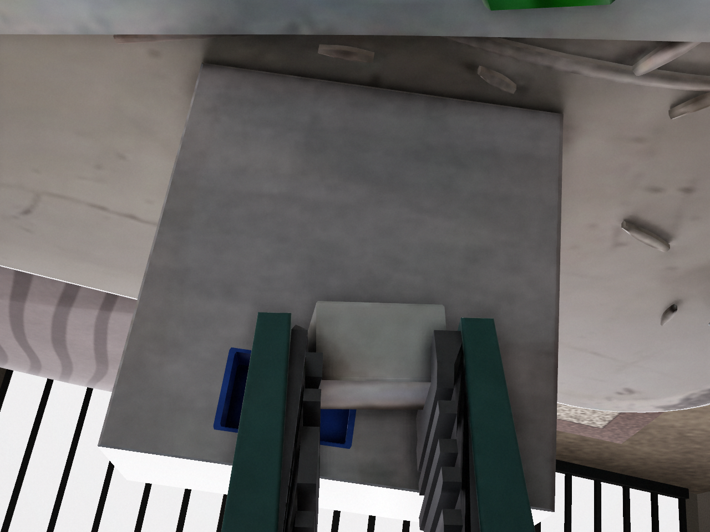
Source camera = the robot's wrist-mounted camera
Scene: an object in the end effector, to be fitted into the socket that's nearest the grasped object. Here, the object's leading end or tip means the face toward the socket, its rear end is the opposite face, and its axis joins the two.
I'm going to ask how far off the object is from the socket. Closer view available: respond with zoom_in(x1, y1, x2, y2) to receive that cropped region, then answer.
zoom_in(150, 122, 560, 532)
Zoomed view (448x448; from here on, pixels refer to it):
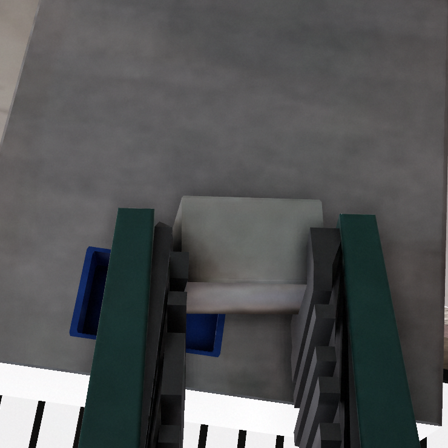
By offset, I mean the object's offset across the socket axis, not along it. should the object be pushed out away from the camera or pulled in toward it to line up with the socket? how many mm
pushed out away from the camera, 2.0 mm
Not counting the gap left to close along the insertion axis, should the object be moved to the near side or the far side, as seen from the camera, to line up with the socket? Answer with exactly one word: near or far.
far
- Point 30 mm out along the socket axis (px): (149,223)
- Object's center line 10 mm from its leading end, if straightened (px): (249,244)
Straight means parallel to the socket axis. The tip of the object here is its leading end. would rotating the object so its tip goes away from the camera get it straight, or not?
yes
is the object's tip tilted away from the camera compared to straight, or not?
no
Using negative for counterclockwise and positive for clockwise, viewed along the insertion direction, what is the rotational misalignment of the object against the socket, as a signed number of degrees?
-8°
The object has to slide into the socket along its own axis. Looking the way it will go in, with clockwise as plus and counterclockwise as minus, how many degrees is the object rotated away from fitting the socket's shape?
-8°
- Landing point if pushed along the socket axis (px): (231,320)
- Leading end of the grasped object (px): (242,273)
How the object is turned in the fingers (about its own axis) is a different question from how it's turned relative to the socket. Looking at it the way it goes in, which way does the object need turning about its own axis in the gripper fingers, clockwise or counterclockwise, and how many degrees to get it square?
2° clockwise
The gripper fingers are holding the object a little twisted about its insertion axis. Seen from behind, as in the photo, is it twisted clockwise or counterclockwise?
Counterclockwise
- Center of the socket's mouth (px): (152,300)
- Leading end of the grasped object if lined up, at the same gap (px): (150,249)
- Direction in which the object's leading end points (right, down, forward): [-0.07, 0.50, 0.86]
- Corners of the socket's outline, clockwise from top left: (93,250), (224,269), (213,352), (76,332)
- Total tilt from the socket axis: 4 degrees
